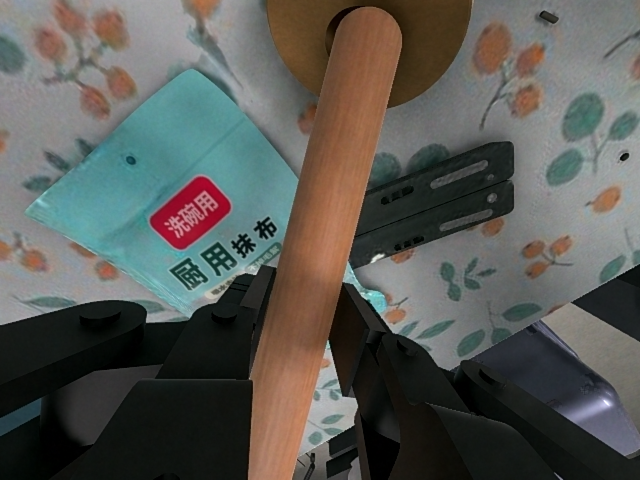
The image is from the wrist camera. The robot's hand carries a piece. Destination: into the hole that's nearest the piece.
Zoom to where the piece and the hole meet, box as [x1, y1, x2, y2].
[240, 0, 520, 280]
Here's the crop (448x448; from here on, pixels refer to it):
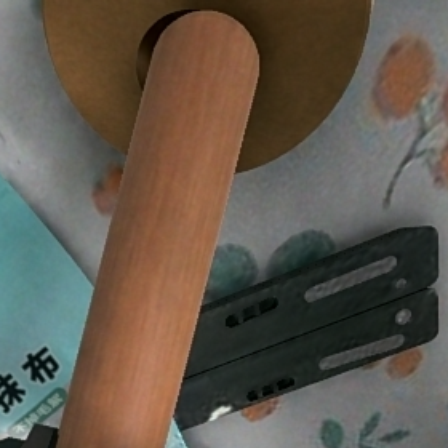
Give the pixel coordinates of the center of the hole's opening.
[189, 75]
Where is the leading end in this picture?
[206, 61]
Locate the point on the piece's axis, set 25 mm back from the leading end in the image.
[180, 163]
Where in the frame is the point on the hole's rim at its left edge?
[135, 62]
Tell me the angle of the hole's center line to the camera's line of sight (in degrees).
44
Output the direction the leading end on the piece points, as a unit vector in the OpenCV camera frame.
[0.24, -0.97, -0.04]
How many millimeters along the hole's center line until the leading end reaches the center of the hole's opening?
2.3 mm
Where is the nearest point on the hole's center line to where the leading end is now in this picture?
[188, 83]
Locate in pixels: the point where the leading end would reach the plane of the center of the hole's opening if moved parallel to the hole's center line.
[208, 53]
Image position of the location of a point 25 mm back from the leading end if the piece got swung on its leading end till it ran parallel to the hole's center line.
[184, 158]
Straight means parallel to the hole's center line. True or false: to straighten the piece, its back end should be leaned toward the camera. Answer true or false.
true
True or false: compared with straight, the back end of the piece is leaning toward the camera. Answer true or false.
false
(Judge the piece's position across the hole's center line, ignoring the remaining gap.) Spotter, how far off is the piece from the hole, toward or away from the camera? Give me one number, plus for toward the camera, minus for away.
+6.4 mm
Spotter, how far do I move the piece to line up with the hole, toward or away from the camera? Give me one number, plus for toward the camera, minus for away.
-6.4 mm
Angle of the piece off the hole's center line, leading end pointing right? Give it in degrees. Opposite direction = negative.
+1
